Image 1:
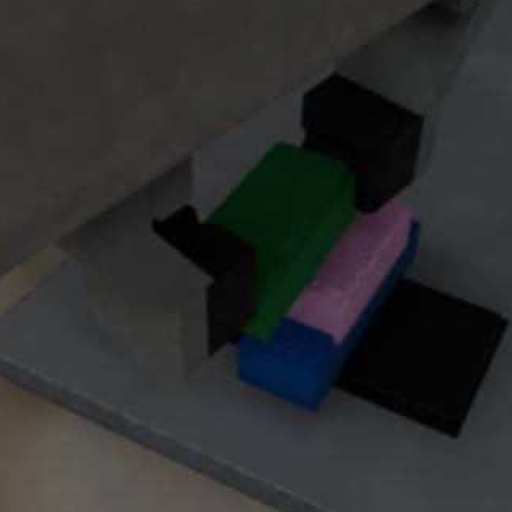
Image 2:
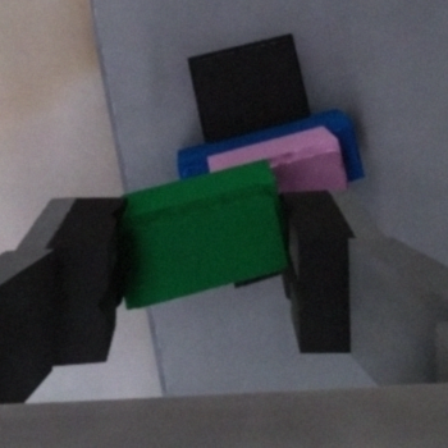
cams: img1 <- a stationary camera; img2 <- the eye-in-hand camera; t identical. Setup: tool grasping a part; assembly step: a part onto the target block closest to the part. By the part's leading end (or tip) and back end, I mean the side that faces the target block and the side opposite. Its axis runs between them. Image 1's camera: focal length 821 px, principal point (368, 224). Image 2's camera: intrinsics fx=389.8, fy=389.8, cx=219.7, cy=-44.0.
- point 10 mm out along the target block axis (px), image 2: (297, 218)
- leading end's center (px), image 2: (202, 214)
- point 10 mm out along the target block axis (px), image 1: (347, 187)
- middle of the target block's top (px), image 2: (285, 194)
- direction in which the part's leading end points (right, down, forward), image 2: [-0.04, 0.08, 1.00]

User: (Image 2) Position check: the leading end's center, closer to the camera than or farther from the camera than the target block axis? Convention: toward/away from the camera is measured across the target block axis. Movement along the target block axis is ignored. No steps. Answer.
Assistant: closer

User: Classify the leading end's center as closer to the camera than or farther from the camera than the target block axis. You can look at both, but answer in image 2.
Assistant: closer
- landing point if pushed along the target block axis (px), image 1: (271, 285)
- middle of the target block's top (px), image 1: (342, 230)

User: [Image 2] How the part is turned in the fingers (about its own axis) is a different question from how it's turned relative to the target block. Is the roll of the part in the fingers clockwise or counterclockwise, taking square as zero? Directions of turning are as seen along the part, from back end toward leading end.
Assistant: counterclockwise

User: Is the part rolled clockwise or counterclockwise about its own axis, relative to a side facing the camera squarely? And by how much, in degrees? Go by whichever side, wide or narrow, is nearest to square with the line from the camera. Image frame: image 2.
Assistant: 13° counterclockwise
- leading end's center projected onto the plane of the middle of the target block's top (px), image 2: (201, 198)
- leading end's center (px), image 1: (272, 256)

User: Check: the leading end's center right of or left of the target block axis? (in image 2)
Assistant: left

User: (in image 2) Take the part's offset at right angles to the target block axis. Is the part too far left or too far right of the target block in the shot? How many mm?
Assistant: Left, 19 mm
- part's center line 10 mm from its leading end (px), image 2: (202, 245)
